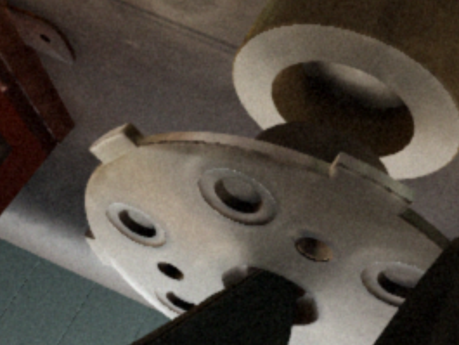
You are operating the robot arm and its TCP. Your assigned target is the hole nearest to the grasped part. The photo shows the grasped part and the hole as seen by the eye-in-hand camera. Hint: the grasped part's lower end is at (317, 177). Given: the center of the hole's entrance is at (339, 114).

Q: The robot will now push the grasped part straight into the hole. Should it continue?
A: No. Swing the grasped part's back end 13 deg further from the camera, pivoting on its leading end. Shift the grasped part 1.0 mm to the left and 0.9 mm further from the camera. Then slide it straight in.
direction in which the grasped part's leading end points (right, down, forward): [0.33, -0.63, 0.70]
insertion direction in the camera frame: [0.36, -0.77, 0.53]
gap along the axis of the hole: 26.4 mm
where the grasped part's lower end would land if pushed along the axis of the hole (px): (342, 114)
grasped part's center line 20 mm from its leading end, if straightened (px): (295, 233)
